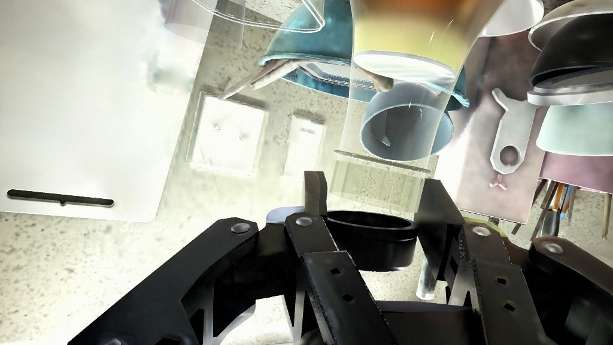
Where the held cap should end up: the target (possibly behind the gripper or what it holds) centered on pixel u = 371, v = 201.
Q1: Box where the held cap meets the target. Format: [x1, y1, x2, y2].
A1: [280, 140, 440, 300]
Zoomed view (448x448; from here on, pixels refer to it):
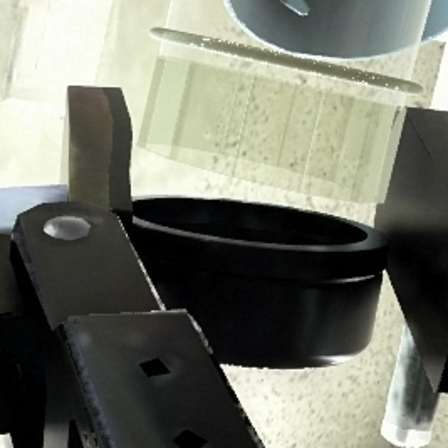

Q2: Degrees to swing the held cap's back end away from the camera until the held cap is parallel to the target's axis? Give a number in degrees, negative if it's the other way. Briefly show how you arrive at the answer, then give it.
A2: Leading end at (244, 219)
10 mm back along its center line: (237, 290)
If it were straight, that would be at (228, 289)
The difference has a component of 0.4 px farther from the camera
At about 1.31 px/mm, that's 0.4 / 1.31 = 0.3 mm
Its back end leans asin(0.3 / 10) = 2° that way, so its leading end points closer to the camera
Answer: -2
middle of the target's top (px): (255, 170)
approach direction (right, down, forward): [0.22, -0.97, -0.05]
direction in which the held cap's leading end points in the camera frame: [0.10, -0.99, -0.06]
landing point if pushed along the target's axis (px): (255, 171)
